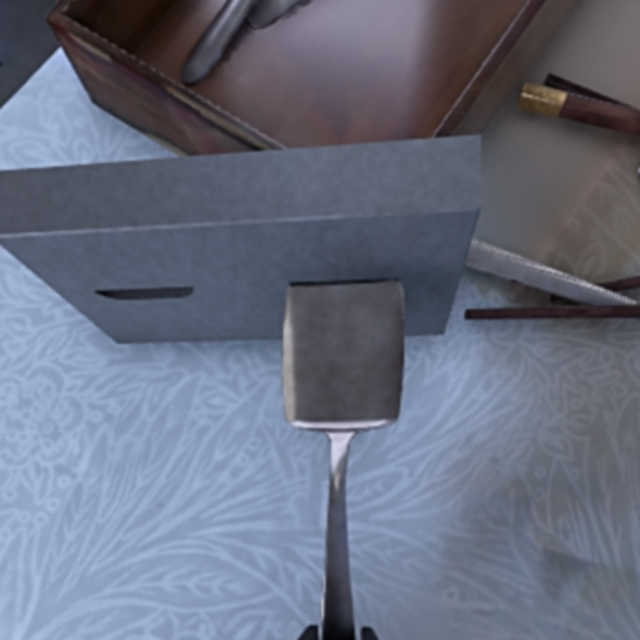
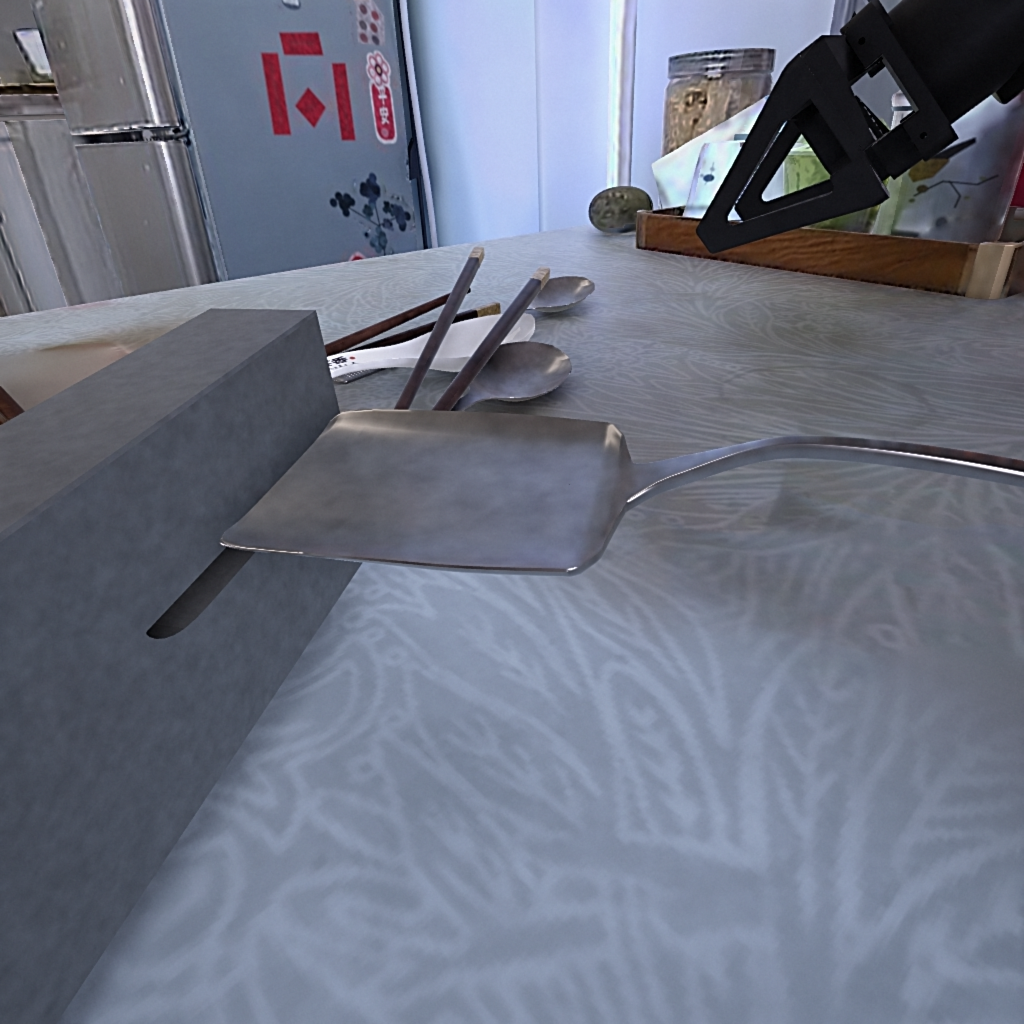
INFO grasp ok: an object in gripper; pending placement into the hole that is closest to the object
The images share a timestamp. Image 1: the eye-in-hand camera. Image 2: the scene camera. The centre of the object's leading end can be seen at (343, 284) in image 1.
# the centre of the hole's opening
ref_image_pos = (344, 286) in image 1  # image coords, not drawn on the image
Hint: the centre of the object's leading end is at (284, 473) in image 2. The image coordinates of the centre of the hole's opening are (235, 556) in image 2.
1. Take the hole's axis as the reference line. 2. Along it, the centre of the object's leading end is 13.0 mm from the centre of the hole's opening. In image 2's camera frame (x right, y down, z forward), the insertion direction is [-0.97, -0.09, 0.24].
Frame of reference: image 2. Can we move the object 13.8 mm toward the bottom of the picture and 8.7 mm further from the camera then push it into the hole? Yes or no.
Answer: Yes. It's already straight, so go ahead.
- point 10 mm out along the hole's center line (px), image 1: (343, 311)
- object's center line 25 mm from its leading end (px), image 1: (342, 356)
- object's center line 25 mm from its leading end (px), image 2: (442, 482)
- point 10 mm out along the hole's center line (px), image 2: (288, 562)
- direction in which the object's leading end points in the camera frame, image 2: [-0.97, -0.06, 0.23]
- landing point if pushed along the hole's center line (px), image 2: (210, 467)
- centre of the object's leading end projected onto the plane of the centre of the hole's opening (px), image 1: (344, 248)
